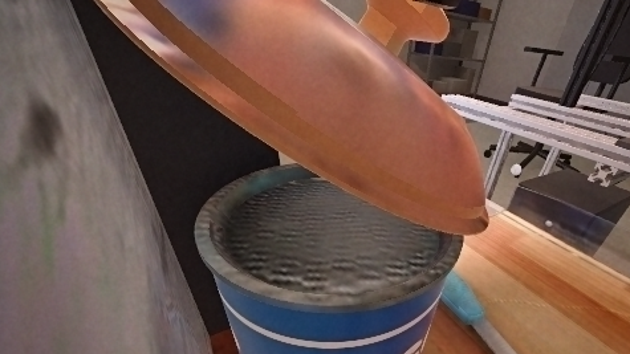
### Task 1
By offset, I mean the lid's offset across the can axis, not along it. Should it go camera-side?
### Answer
Yes.
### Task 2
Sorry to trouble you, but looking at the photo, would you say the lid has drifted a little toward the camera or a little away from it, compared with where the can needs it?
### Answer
away
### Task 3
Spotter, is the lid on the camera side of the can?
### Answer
No
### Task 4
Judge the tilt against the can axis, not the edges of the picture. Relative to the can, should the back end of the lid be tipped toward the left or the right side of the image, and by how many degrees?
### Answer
Toward the left side, 28.3 degrees
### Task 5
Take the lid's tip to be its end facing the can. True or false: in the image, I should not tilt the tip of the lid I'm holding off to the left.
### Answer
True
